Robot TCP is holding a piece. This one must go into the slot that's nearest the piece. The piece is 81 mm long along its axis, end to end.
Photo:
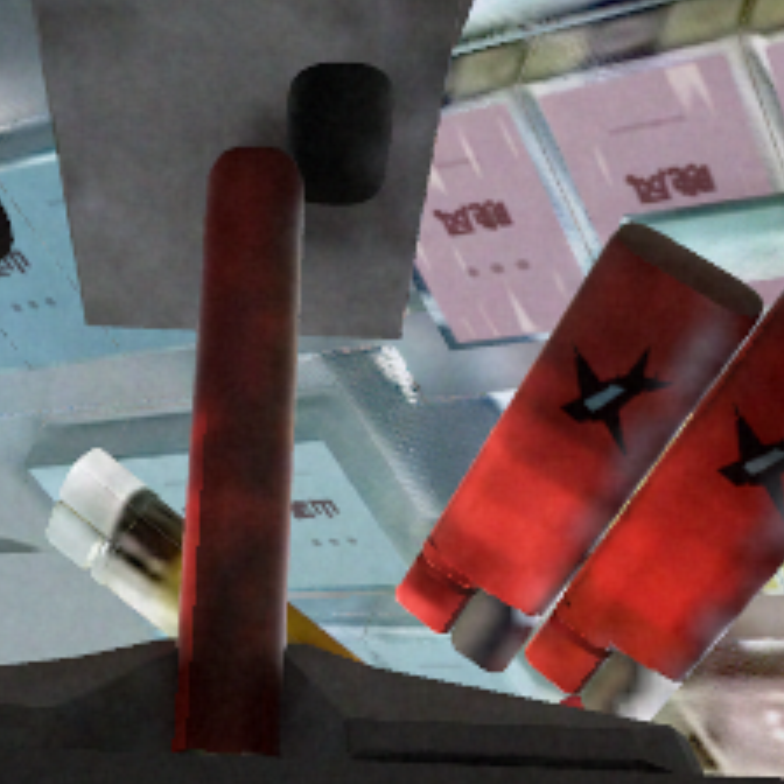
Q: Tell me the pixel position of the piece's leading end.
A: x=255, y=204

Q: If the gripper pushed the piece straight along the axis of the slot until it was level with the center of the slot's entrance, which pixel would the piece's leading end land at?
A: x=258, y=170

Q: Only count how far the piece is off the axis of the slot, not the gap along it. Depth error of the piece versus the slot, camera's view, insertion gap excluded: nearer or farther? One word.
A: farther

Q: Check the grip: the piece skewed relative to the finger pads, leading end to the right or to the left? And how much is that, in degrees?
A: Right, 1 degree

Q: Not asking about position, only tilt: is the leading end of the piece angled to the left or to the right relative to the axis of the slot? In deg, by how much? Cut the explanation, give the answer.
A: Left, 1 degree

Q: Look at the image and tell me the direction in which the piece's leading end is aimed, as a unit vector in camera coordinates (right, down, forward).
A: [0.08, -0.94, 0.34]

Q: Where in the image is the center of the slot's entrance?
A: x=338, y=138

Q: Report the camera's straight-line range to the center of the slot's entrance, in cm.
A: 18.1 cm

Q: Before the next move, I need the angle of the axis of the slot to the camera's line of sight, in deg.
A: 53 degrees

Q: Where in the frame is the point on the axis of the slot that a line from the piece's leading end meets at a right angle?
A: x=336, y=173

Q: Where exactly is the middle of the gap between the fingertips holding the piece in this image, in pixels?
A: x=234, y=702
